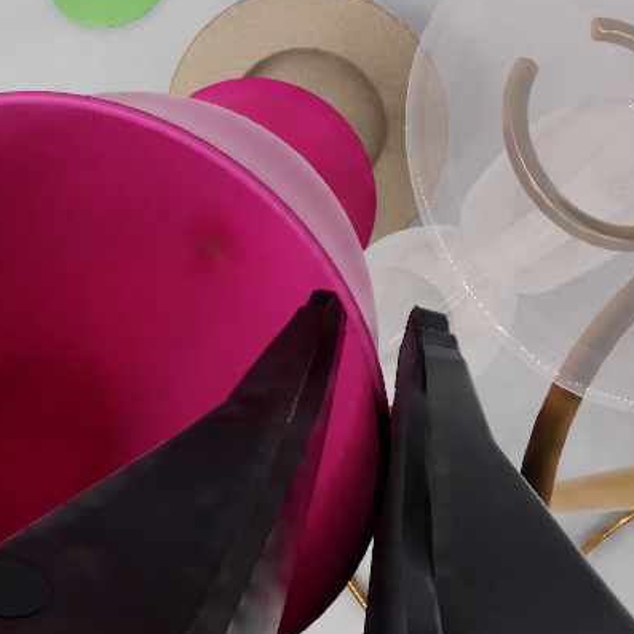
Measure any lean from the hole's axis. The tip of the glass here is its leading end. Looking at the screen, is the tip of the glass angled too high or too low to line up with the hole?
Too low

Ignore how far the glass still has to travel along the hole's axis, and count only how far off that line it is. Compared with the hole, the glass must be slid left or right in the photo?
Right
